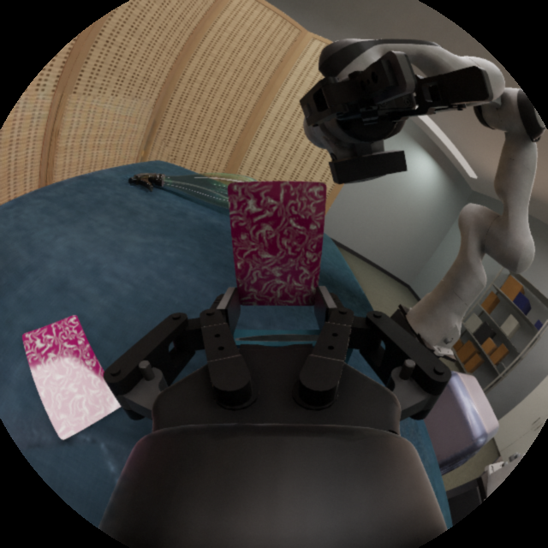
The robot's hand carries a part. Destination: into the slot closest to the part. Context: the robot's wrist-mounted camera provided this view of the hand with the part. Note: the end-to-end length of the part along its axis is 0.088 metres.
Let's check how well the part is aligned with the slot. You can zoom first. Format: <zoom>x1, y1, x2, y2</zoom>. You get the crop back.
<zoom>150, 130, 430, 410</zoom>
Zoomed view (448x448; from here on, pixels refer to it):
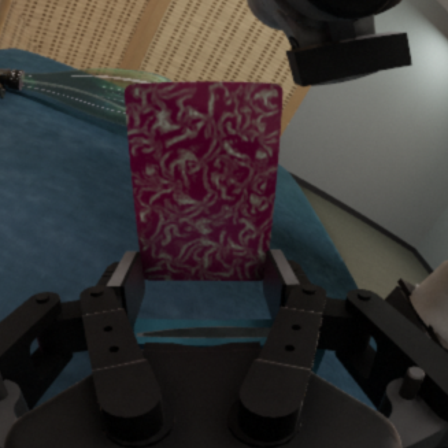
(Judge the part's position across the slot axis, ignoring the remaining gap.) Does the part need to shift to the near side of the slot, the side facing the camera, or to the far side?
near
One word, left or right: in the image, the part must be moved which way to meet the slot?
right
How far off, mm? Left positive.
7 mm
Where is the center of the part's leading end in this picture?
(204, 280)
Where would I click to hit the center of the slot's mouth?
(220, 332)
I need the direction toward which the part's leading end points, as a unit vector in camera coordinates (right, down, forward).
[0.01, 0.86, 0.50]
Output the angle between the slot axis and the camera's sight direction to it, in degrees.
42.1°
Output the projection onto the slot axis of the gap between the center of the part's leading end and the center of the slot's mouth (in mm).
2 mm
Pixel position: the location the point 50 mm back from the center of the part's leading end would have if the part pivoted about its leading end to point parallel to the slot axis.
(204, 179)
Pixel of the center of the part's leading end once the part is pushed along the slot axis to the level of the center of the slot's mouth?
(204, 284)
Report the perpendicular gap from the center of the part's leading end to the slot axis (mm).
31 mm
